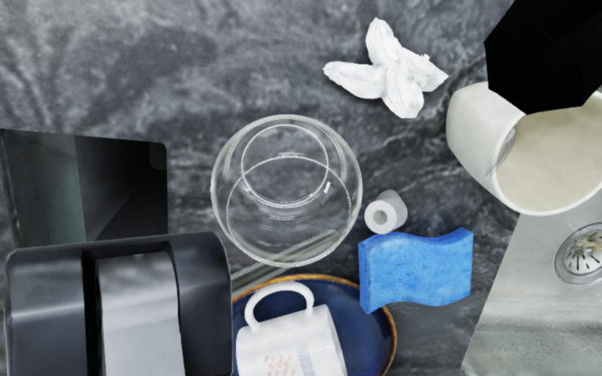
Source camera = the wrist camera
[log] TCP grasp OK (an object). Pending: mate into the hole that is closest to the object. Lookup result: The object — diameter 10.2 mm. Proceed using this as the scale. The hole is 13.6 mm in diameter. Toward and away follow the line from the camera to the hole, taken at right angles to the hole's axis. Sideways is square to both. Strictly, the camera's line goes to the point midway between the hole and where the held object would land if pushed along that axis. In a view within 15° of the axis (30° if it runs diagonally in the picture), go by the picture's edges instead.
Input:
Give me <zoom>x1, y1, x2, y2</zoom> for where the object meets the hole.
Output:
<zoom>320, 160, 430, 270</zoom>
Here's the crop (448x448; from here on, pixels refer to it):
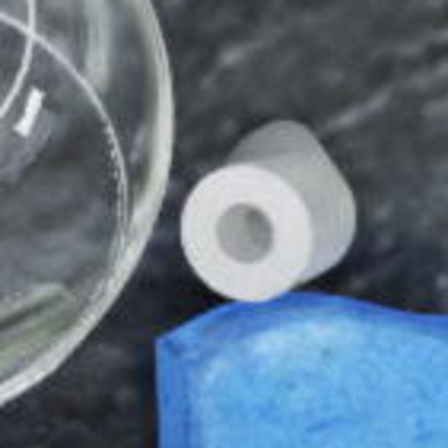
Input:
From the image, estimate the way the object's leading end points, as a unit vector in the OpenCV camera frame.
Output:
[0.52, -0.12, 0.85]
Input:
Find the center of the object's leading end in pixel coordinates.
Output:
[54, 310]
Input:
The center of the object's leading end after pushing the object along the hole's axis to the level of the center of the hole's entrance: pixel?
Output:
[251, 229]
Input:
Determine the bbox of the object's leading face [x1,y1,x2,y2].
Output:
[28, 281, 81, 339]
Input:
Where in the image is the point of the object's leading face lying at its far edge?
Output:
[30, 320]
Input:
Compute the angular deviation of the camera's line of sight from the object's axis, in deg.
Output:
30
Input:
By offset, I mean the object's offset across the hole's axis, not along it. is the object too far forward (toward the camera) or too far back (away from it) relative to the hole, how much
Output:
too far forward, 1.8 mm
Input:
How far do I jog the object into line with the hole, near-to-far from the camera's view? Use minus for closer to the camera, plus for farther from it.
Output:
+1.8 mm
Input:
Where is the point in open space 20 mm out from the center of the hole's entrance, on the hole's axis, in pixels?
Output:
[210, 247]
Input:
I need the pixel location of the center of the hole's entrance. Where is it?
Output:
[244, 233]
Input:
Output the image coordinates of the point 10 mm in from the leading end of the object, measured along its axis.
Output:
[27, 324]
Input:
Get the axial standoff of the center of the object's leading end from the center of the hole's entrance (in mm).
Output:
94.4
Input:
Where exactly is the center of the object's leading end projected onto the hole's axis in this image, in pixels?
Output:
[46, 315]
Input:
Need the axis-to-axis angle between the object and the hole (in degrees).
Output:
2
